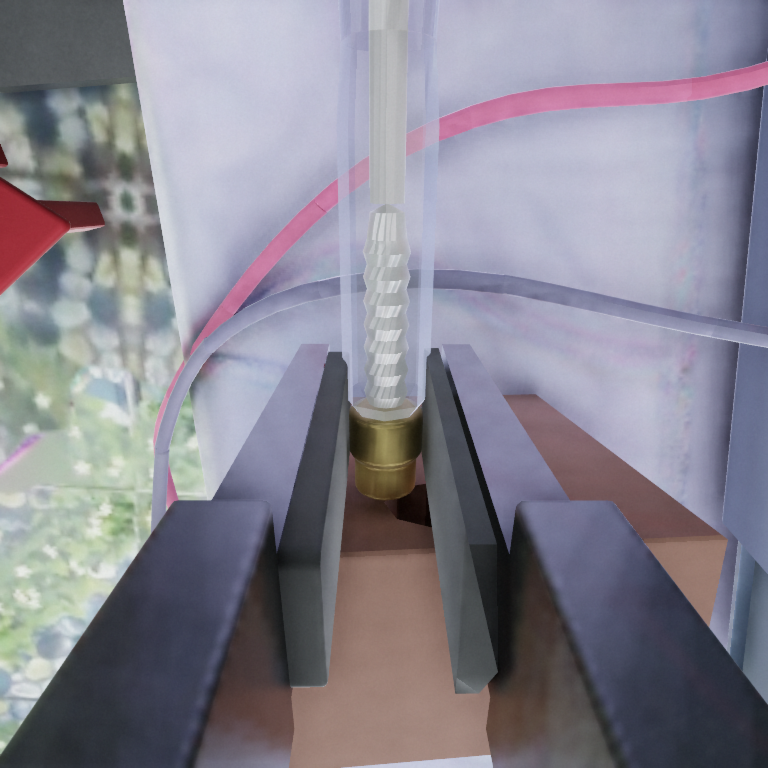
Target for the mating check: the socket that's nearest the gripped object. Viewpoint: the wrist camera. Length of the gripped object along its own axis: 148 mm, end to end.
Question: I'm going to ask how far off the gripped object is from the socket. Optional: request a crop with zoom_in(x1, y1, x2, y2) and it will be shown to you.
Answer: zoom_in(200, 210, 600, 610)
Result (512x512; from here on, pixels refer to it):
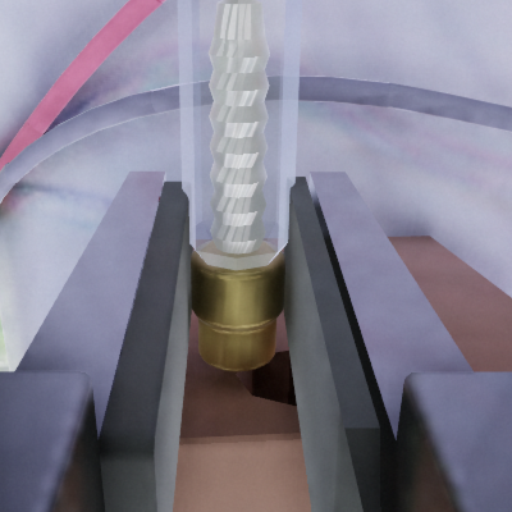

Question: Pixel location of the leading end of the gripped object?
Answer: (237, 355)

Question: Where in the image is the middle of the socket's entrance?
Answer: (293, 375)

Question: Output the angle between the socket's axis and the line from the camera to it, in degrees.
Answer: 62 deg

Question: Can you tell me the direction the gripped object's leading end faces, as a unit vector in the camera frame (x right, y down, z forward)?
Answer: [0.00, 0.93, 0.36]

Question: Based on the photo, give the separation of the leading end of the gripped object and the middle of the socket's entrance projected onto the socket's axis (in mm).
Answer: 2.3 mm

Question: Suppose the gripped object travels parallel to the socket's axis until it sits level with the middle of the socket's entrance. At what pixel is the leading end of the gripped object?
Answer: (236, 373)

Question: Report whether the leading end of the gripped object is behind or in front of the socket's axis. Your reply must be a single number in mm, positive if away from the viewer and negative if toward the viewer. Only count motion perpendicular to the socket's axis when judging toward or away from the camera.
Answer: 0.2

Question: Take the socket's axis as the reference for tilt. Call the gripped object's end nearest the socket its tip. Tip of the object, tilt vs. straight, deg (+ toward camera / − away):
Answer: -6°

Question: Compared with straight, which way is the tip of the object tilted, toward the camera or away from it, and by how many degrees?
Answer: Away from the camera, 6°

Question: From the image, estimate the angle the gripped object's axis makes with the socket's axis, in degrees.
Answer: 6 deg
